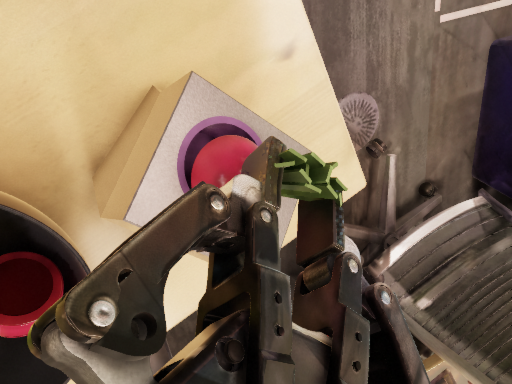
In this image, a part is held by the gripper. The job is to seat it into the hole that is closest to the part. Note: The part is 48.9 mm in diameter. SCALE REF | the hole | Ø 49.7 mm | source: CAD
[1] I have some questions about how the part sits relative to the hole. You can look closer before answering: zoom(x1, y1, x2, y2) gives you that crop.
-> zoom(150, 50, 390, 290)
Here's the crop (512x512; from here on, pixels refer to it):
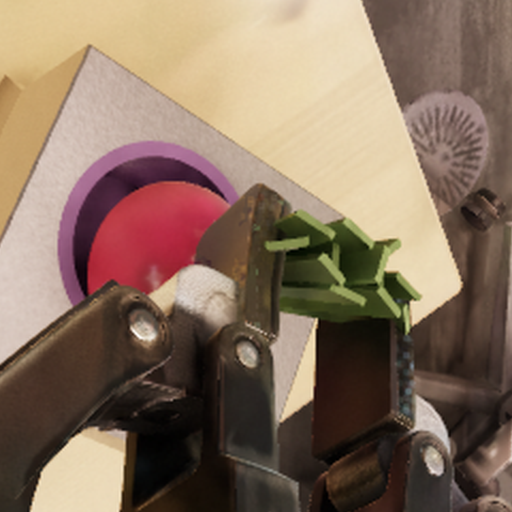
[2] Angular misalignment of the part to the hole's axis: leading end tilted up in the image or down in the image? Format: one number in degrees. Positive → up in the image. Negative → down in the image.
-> 0.6
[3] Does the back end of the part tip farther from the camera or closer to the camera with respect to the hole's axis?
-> Closer
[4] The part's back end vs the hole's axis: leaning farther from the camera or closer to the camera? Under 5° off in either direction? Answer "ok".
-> ok
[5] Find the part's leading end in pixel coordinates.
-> (176, 278)
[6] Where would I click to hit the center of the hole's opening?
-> (162, 252)
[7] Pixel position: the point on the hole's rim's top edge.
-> (149, 155)
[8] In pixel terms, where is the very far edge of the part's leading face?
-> (257, 266)
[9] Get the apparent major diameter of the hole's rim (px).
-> 192 px
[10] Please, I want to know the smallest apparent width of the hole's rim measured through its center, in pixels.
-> 168 px
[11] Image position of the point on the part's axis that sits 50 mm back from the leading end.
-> (289, 269)
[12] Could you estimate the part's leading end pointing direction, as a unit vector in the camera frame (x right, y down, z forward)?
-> [-0.51, 0.01, 0.86]
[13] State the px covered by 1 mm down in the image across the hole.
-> 3.9
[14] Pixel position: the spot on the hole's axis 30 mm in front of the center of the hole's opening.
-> (225, 241)
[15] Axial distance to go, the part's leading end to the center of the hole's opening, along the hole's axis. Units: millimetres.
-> 5.3 mm
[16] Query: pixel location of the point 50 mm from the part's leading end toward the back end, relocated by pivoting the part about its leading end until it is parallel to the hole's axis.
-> (297, 265)
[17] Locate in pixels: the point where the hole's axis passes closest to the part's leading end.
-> (173, 250)
